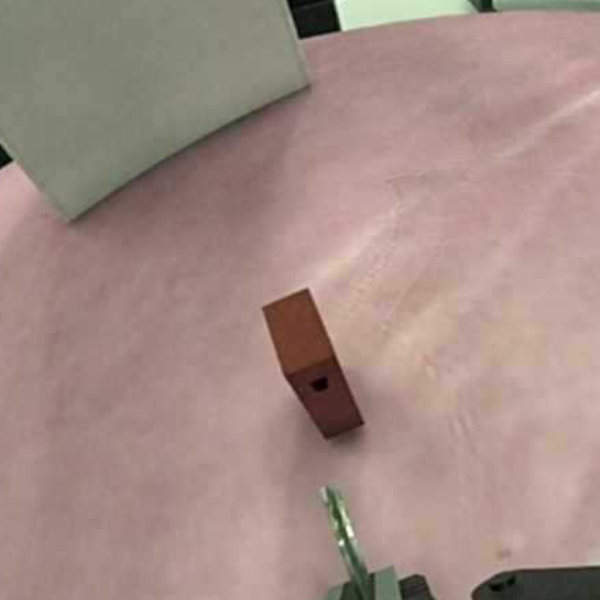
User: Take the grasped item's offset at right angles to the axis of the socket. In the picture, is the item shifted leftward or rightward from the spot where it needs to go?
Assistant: It's shifted leftward.

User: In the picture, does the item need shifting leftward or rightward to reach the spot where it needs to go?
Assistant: It needs shifting rightward.

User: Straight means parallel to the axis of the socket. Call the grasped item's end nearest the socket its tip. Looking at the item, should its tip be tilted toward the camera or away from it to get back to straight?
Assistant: away

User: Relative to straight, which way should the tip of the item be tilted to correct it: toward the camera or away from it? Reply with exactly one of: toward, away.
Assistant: away

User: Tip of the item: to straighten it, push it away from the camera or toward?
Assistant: Away

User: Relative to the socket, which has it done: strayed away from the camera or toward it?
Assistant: away

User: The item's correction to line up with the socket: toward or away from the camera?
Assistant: Toward
